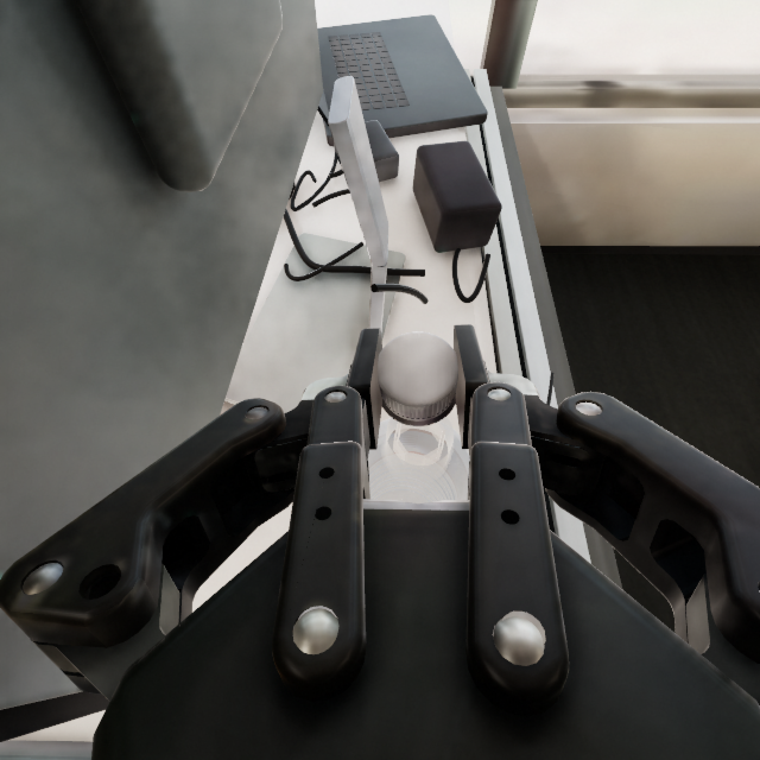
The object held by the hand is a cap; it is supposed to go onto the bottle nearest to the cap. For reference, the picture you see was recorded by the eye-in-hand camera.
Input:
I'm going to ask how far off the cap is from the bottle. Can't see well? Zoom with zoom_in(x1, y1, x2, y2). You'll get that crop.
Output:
zoom_in(310, 340, 480, 510)
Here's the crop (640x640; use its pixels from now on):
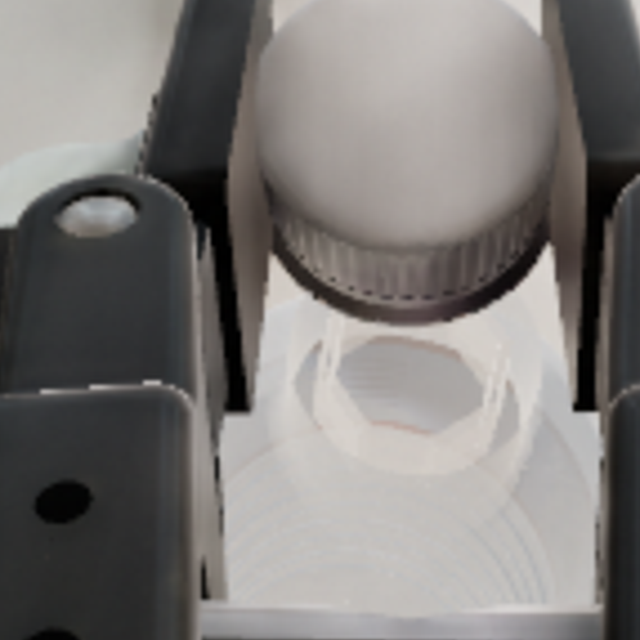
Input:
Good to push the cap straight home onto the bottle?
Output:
No. Swing the cap's upper end 4° right and 7° to the far side, pivoting on its lower end. Move the cap 3.6 mm right. Then push it straight on.
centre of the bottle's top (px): [414, 355]
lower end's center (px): [406, 182]
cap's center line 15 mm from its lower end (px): [404, 107]
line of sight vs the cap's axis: 24°
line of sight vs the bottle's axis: 24°
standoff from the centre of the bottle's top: 36.6 mm
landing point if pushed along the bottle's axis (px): [382, 350]
